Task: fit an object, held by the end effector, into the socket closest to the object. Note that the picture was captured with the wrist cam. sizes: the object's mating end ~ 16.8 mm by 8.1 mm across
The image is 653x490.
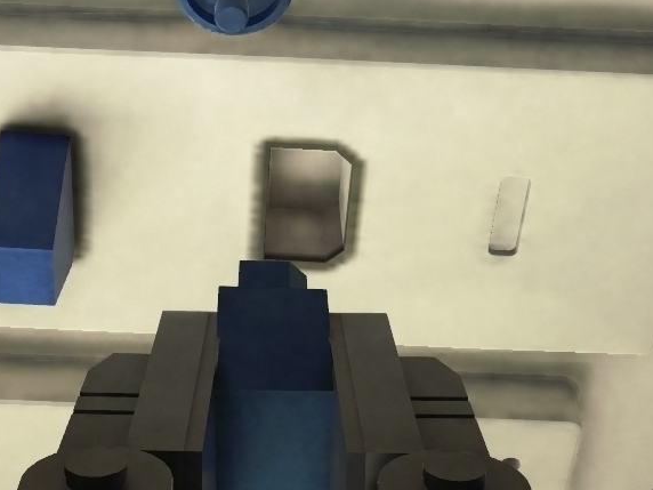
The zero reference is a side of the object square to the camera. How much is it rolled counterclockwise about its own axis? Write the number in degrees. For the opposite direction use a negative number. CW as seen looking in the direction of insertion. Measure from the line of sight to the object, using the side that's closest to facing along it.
-1

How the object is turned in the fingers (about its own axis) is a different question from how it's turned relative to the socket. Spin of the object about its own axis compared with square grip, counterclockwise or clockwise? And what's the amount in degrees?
0 degrees

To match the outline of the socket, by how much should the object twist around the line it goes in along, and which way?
Clockwise, 3°.

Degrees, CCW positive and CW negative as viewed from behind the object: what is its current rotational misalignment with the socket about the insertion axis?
3°

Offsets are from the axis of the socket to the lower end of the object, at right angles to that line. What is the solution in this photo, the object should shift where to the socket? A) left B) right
B

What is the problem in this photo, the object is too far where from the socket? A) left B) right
A

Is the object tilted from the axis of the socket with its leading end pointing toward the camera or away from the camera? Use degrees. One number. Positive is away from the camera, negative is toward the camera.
7

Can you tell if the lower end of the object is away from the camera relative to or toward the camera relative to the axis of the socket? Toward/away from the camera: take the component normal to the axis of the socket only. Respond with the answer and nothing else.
Toward

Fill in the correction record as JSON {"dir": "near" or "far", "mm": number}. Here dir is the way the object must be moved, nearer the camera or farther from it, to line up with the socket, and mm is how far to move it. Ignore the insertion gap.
{"dir": "far", "mm": 8}

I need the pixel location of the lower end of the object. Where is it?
(272, 319)

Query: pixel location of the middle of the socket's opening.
(307, 207)

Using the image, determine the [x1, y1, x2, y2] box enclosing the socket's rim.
[264, 148, 352, 261]

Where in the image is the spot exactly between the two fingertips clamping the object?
(273, 422)

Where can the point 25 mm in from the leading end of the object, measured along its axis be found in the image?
(272, 468)

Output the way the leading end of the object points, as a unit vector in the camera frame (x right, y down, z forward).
[0.00, -0.43, 0.90]

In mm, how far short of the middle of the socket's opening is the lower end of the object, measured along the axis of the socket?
30 mm

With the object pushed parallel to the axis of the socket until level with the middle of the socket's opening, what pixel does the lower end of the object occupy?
(271, 163)
